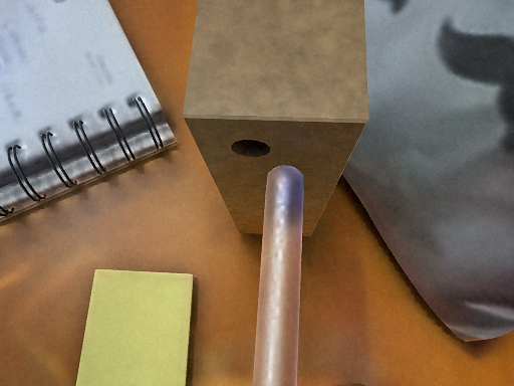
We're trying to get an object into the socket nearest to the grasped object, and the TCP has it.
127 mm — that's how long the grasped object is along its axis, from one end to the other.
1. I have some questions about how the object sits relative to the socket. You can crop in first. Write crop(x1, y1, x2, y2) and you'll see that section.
crop(190, 110, 390, 310)
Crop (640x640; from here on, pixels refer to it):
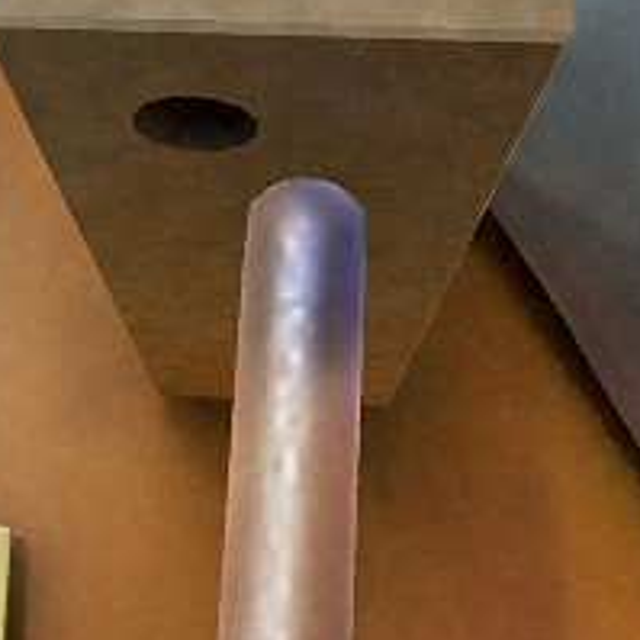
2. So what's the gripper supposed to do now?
Move the object 7.1 mm left. Then slide it straight in.
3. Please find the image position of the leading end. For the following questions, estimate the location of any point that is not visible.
[307, 191]
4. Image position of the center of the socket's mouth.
[195, 125]
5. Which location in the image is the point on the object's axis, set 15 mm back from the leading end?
[294, 436]
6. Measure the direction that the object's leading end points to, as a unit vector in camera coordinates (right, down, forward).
[0.07, -0.95, 0.29]
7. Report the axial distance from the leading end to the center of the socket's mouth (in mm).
4.1
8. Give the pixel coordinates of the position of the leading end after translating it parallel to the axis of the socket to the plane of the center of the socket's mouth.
[310, 129]
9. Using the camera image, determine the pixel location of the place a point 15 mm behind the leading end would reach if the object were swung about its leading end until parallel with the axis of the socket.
[298, 436]
